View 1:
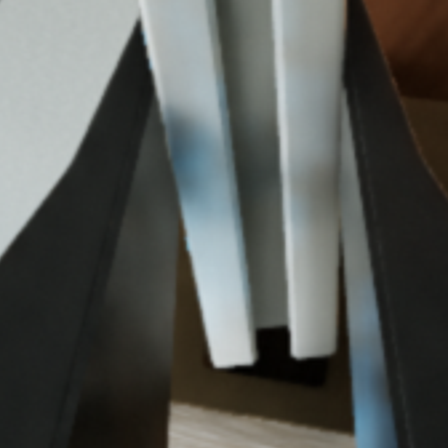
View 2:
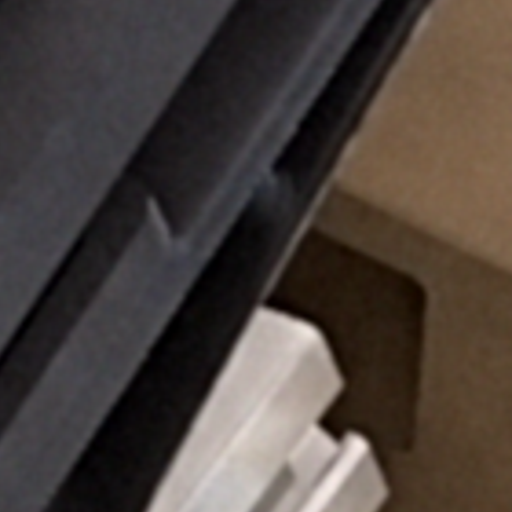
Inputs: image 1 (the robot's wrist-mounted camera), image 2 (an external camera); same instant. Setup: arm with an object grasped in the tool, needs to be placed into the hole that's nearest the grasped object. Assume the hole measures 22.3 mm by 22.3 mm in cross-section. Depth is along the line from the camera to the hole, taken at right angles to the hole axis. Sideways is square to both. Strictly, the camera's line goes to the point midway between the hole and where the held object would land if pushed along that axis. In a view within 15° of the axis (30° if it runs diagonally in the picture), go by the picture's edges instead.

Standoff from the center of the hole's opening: 7.5 mm
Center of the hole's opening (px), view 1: (273, 313)
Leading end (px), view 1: (269, 300)
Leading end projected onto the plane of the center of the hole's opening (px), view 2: (294, 309)
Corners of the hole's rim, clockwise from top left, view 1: (227, 246), (342, 263), (324, 388), (199, 367)
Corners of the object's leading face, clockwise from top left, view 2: (97, 248), (318, 328), (391, 500), (174, 419)
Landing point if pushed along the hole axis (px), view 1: (273, 314)
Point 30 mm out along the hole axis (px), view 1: (253, 251)
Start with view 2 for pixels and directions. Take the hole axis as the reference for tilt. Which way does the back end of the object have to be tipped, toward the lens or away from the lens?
Toward the lens
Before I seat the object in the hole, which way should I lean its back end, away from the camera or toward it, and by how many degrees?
Toward the camera, by 8 degrees.
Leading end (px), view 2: (245, 375)
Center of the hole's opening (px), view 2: (296, 310)
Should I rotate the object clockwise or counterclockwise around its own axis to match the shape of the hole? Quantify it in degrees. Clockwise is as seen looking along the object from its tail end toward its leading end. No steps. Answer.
Clockwise, 17°
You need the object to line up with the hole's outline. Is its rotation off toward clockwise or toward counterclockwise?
It's off toward counterclockwise.
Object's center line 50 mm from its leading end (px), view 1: (254, 136)
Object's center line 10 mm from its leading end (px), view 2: (173, 470)
